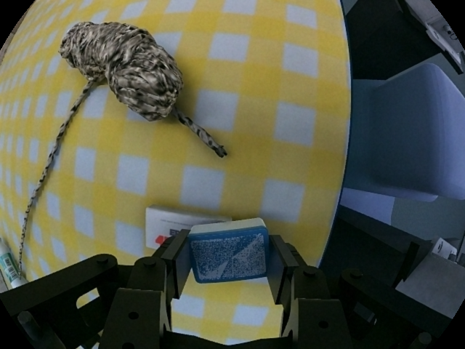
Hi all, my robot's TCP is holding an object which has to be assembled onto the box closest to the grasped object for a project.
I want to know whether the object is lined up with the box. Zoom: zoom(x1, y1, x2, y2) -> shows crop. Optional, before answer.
zoom(90, 89, 350, 349)
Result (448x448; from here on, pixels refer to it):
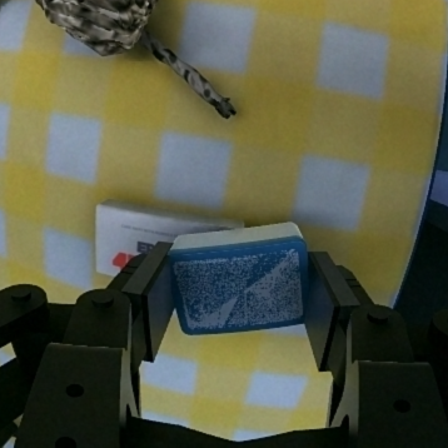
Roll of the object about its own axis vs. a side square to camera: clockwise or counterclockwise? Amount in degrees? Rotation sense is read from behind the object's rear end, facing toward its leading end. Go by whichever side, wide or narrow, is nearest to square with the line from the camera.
counterclockwise, 9°
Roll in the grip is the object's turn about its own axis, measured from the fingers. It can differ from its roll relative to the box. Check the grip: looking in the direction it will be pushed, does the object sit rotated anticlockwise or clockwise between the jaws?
It sits rotated anticlockwise between the jaws.
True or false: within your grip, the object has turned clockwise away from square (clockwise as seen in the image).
False
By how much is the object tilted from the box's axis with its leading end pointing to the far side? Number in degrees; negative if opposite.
0
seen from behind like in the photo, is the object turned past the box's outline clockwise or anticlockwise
anticlockwise
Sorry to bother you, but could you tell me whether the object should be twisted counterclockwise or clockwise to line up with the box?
Clockwise
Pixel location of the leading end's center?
[240, 267]
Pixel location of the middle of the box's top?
[163, 255]
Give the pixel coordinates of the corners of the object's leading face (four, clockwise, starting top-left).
[176, 234], [295, 219], [301, 294], [191, 306]
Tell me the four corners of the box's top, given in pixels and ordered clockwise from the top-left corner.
[94, 203], [245, 229], [234, 300], [94, 273]
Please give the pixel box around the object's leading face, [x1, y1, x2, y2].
[176, 219, 301, 306]
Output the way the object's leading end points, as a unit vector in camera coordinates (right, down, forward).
[0.00, -0.07, 1.00]
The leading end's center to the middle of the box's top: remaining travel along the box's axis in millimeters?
6.1 mm
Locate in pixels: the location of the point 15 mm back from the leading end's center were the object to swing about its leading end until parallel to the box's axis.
[240, 287]
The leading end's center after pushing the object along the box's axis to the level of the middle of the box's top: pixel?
[241, 260]
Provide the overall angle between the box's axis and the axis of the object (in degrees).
1°
